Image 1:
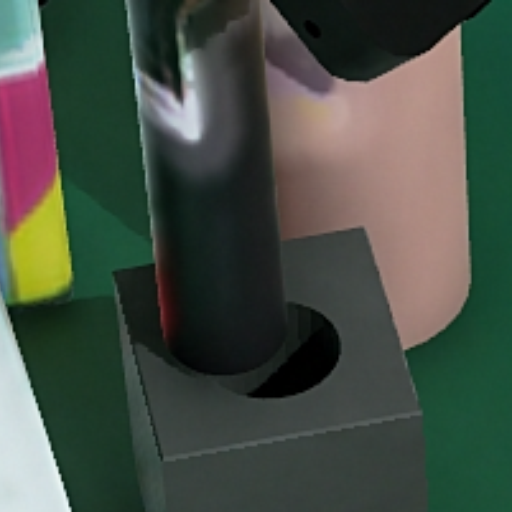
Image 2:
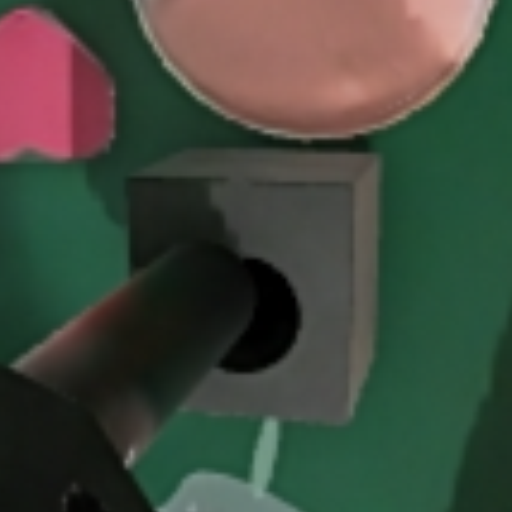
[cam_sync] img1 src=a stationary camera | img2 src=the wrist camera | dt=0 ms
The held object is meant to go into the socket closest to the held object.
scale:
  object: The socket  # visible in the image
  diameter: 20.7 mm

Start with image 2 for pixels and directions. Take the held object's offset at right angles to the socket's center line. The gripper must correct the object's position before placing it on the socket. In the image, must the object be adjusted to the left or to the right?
To the right

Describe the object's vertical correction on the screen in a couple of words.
Move it down

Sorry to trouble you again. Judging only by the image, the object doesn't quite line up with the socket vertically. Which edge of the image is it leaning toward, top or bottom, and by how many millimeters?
Top, 3.5 mm
